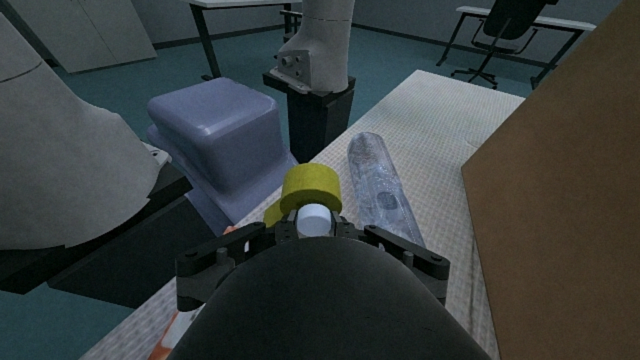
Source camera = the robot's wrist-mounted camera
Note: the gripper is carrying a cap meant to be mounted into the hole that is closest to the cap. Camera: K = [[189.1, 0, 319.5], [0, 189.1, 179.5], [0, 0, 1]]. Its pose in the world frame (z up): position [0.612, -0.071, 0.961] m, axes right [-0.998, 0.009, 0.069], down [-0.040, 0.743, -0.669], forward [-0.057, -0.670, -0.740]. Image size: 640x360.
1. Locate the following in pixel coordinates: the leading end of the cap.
(314, 214)

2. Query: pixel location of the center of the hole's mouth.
(311, 208)

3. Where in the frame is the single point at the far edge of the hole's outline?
(311, 217)

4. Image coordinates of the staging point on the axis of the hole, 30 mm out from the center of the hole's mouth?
(310, 237)

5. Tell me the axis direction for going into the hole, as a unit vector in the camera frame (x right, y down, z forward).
[-0.01, -0.74, 0.67]

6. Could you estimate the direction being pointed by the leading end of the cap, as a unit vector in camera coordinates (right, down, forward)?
[-0.02, -0.63, 0.78]

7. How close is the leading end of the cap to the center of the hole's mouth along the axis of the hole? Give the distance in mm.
7.4 mm

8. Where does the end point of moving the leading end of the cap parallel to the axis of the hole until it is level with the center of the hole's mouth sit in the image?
(314, 208)

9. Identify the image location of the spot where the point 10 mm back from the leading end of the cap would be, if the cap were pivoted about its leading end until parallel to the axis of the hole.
(313, 223)

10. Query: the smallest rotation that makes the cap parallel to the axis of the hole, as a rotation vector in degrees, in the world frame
[-9, 0, 0]

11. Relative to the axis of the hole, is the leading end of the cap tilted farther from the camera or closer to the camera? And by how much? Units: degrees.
9.0 deg farther

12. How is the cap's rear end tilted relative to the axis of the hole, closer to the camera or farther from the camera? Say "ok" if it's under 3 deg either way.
closer

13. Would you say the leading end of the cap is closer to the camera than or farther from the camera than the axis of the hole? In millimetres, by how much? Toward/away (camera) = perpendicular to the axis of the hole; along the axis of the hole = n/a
1.7 mm closer

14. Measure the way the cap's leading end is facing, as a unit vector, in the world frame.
[0.00, -0.99, -0.16]
